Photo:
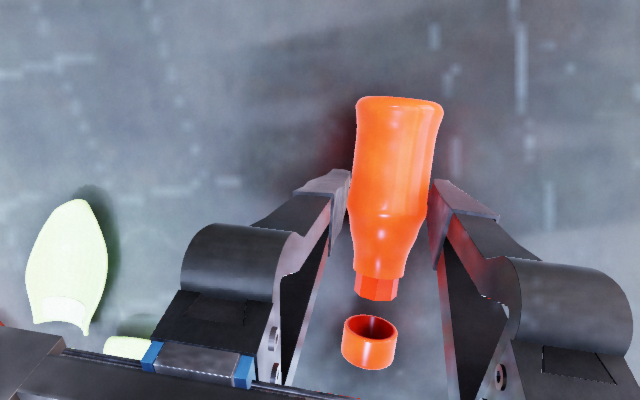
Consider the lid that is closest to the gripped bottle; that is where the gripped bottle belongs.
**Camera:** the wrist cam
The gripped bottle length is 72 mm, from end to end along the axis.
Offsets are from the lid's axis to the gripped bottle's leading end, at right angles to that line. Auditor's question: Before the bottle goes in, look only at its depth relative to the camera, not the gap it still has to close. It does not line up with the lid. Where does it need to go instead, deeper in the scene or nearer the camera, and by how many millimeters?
Nearer the camera, 2.1 mm
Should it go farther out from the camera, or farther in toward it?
Farther in toward the camera, 2.1 mm.
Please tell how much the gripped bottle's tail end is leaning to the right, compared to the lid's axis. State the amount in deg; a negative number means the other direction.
-1
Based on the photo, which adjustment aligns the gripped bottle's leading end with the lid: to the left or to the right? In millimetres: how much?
Right, 0.4 mm
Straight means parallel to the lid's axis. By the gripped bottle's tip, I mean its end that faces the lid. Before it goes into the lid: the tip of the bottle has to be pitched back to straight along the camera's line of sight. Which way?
Away from the lens
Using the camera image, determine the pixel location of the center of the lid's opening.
(371, 326)
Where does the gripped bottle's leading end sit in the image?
(375, 293)
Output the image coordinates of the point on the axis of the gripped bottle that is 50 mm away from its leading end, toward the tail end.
(392, 161)
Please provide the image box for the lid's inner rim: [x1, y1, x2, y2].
[348, 316, 393, 339]
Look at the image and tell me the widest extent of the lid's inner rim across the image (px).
46 px
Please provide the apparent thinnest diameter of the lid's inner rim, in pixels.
22 px
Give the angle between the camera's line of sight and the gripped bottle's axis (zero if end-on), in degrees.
69 degrees
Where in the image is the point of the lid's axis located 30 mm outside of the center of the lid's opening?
(382, 252)
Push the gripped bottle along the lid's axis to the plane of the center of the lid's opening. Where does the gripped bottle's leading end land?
(370, 324)
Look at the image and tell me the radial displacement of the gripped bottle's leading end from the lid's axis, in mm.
2.2 mm
